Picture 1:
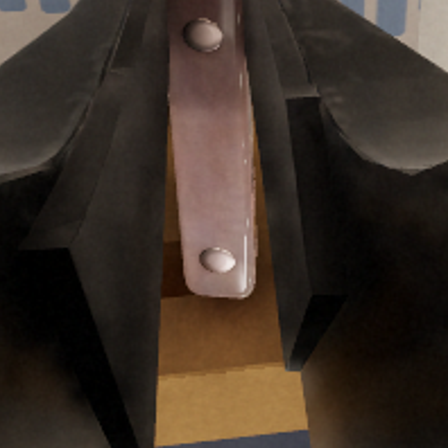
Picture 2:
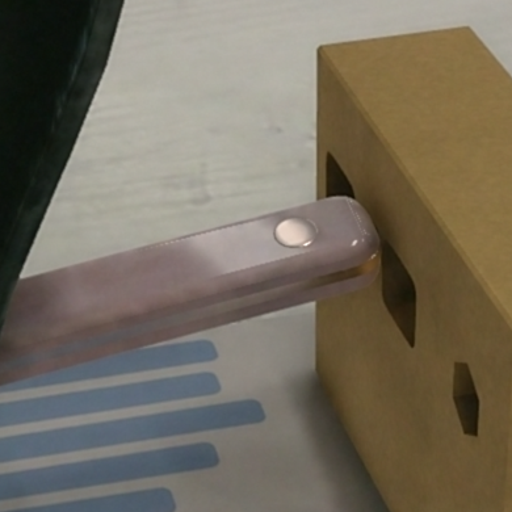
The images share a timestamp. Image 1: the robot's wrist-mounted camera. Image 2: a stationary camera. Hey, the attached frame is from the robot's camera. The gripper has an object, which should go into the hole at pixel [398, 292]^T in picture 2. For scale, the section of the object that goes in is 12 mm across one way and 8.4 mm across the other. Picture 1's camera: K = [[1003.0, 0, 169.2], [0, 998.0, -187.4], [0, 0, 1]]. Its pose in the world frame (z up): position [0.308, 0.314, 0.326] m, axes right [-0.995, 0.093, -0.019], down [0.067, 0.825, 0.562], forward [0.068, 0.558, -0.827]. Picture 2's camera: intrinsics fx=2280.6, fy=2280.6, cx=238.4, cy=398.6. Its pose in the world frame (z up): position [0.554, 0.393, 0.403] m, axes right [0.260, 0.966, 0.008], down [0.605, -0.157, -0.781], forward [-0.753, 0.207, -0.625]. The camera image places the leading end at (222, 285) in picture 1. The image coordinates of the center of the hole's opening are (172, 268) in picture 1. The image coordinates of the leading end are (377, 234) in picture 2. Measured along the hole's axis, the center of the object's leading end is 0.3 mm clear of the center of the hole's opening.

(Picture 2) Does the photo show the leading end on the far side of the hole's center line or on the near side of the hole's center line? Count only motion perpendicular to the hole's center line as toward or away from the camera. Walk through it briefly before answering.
Picture 2: leading end at (377, 234), hole at (398, 292)
Picture 1: leading end at (222, 285), hole at (172, 268)
Let g be the gap along the axis, d the offset away from picture 2's camera, and s the offset downward in picture 2
s ≈ -8.1 mm
In picture 2 it looks 1.6 mm out along the axis: 0.96 g + 0.28 d = 1.6
In picture 1 it looks 8.0 mm across the axis (right is positive): 0.89 d - 0.46 s = 8.0
Solving: g = 0.3 mm, d = 4.8 mm
Answer: Far side

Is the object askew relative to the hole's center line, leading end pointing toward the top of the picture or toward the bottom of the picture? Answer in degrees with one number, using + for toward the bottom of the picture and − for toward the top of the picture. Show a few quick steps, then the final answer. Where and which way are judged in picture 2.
Leading end at (377, 234)
30 mm back along its center line: (161, 291)
If it were straight, that would be at (159, 266)
The difference has a component of 24.6 px toward the bottom of the picture
At about 7.59 px/mm, that's 24.6 / 7.59 = 3.2 mm
Its tail end leans asin(3.2 / 30) = 6° that way, so its leading end points toward the top of the picture
Answer: -6

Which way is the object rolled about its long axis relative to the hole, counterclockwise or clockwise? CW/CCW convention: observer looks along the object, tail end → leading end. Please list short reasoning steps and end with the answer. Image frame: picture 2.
Across its leading end, its midline runs from (376, 215) to (379, 253)
Matched to the hole, that would run from (374, 212) to (381, 255)
So it's rolled about 11° clockwise
Answer: Clockwise

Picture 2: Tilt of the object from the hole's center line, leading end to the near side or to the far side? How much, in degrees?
Near side, 6°
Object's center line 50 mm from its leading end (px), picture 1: (207, 54)
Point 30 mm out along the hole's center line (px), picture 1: (155, 161)
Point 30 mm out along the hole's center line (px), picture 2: (178, 326)
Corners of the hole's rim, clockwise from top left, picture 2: (382, 232), (417, 285), (414, 354), (381, 300)
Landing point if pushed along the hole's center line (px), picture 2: (379, 234)
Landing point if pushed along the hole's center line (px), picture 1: (222, 286)

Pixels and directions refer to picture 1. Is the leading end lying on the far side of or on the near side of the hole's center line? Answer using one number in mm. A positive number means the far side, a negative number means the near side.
-4.6

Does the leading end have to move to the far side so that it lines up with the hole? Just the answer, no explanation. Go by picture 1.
Yes
